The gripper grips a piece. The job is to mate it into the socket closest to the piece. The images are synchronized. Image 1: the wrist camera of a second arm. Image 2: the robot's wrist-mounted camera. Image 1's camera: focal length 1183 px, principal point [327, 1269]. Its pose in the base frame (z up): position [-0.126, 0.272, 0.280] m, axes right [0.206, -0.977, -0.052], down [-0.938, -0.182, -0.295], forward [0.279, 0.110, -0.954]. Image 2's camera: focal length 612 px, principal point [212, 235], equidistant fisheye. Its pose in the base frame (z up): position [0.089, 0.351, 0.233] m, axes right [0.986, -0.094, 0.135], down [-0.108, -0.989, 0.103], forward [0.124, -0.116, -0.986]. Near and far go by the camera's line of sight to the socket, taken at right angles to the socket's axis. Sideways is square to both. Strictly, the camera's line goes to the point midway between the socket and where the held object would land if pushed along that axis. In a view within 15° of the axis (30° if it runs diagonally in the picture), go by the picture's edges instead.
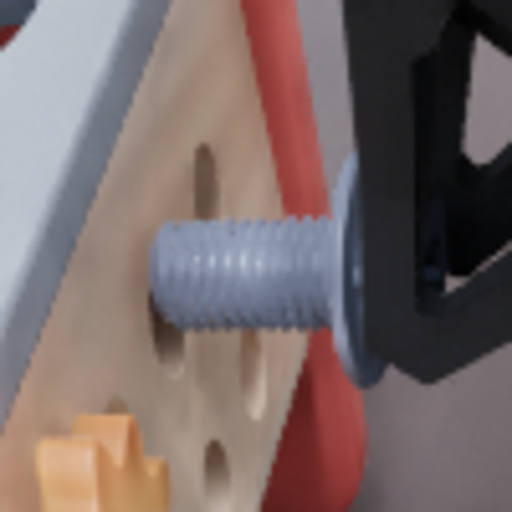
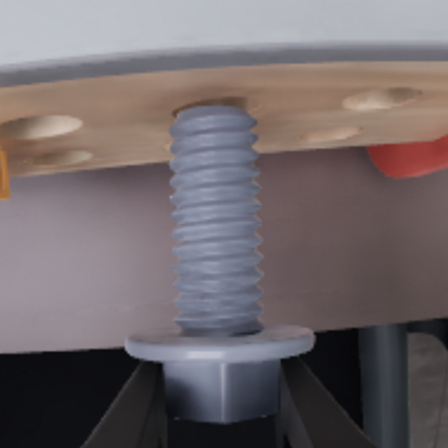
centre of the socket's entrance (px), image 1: [168, 323]
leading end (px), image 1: [165, 274]
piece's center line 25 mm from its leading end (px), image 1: [288, 271]
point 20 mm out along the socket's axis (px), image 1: [264, 315]
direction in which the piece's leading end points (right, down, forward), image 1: [-0.94, -0.21, 0.28]
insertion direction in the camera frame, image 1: [-0.96, -0.13, 0.26]
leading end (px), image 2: [215, 114]
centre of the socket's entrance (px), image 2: [216, 109]
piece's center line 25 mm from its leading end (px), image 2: [219, 255]
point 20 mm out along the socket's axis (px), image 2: [228, 211]
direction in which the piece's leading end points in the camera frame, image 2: [-0.03, -1.00, 0.05]
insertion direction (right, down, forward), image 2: [-0.11, -0.99, 0.04]
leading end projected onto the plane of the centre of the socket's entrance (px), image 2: [213, 96]
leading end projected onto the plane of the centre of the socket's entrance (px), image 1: [149, 275]
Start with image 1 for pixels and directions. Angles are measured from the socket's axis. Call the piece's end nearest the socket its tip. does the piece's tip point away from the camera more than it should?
yes
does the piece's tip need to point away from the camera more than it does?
no
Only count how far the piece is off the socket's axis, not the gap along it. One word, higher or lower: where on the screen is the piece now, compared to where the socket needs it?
higher
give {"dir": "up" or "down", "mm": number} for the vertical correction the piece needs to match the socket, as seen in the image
{"dir": "down", "mm": 7}
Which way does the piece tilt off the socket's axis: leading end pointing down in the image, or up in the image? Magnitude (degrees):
3 degrees up
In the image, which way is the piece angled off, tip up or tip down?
Tip up
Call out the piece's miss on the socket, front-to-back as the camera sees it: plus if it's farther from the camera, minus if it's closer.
-7 mm
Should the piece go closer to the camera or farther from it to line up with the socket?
Farther
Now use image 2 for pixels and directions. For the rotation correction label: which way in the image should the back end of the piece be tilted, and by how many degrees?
Right, 5°
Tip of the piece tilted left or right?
Right
